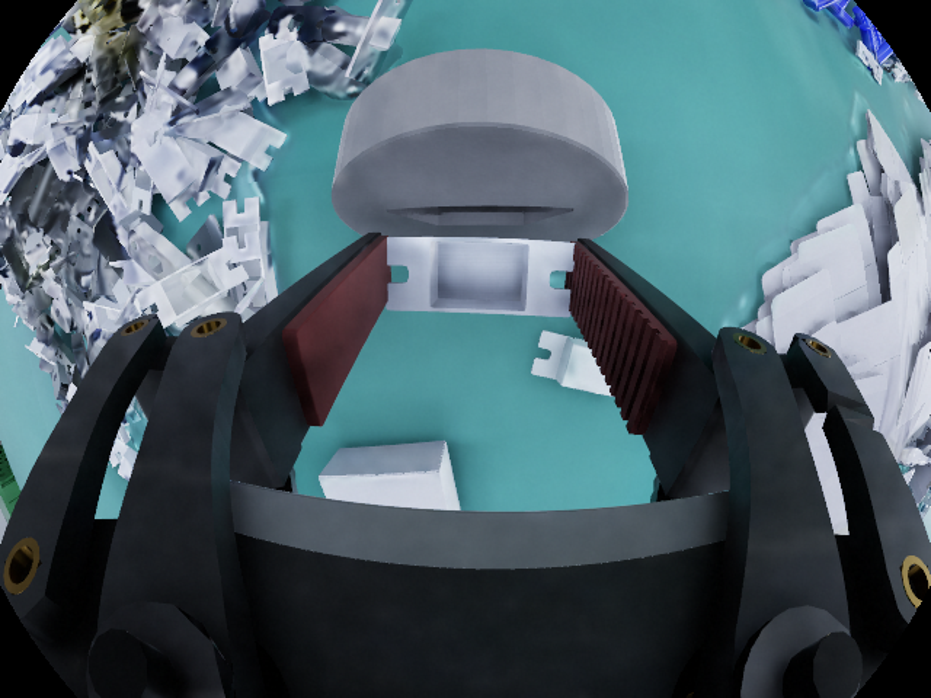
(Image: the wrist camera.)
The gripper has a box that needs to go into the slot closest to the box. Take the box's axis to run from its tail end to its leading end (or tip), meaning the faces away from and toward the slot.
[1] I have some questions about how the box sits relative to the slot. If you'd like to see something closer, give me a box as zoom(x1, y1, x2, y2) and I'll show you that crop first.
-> zoom(350, 120, 650, 420)
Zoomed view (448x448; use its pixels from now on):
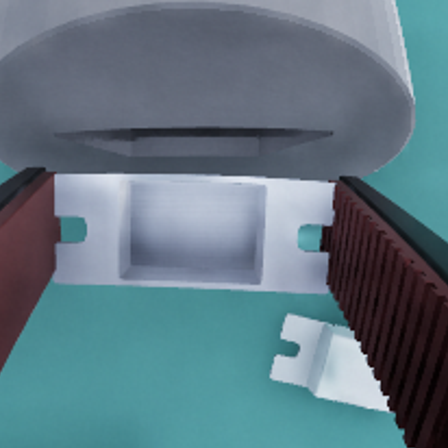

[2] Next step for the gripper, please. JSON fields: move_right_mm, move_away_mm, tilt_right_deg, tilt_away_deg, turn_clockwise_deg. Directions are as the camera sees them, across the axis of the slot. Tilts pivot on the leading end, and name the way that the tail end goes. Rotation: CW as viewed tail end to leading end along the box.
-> {"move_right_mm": -0.1, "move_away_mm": 1.8, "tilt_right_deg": 1, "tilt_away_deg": -25, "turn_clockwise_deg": 0}
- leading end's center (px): [193, 172]
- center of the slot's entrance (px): [193, 142]
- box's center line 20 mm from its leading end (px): [191, 259]
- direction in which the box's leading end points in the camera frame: [0.02, -0.93, -0.37]
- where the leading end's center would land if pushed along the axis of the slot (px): [194, 139]
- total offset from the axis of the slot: 1.8 mm
